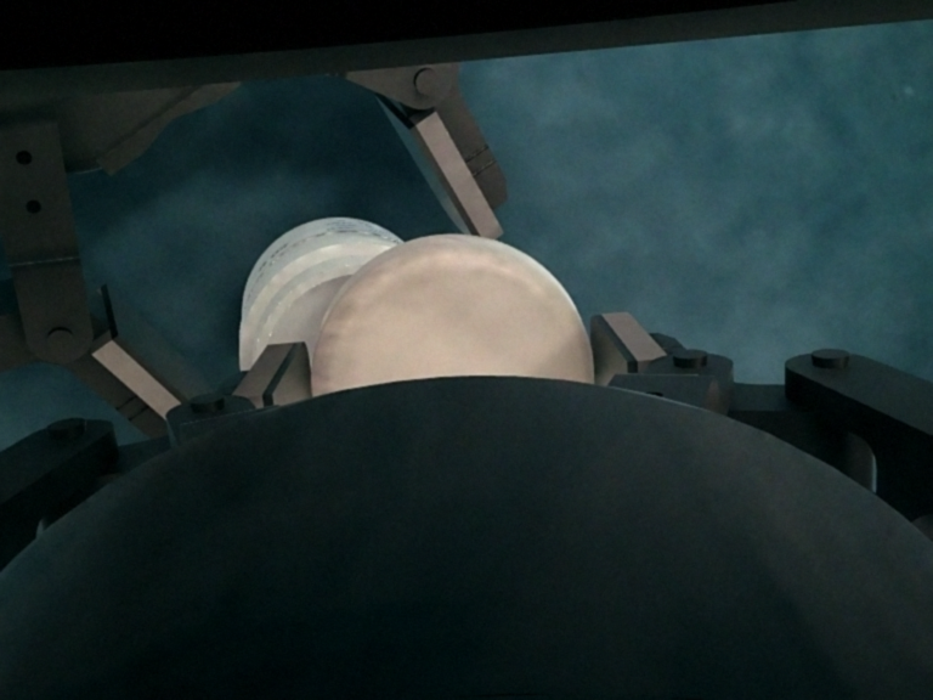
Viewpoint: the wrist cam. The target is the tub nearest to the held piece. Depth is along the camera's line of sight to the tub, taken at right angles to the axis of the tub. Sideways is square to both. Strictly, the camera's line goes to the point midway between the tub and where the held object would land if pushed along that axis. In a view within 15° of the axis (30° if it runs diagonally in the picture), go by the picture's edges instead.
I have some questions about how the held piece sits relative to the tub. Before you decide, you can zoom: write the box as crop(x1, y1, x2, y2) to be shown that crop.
crop(100, 40, 650, 590)
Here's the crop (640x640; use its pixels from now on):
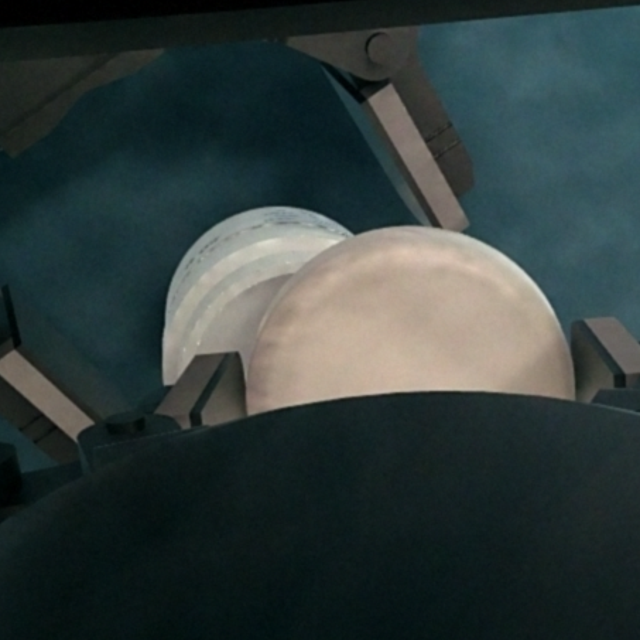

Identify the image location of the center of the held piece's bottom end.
[410, 383]

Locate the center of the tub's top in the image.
[305, 383]

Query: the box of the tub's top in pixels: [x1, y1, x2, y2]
[178, 261, 426, 497]

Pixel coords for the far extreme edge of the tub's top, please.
[361, 481]

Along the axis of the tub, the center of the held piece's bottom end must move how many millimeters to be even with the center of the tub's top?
7.7 mm

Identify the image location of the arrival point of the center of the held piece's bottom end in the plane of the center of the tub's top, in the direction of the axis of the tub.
[401, 370]

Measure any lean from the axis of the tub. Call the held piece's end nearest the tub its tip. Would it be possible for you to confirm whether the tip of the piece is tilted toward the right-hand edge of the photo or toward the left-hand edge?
It is tilted toward the right-hand edge.

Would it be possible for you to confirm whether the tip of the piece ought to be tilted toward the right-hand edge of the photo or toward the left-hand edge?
It ought to be tilted toward the left-hand edge.

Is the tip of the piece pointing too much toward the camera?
No

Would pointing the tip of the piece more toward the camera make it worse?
No

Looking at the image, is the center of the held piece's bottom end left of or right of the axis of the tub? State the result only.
Right
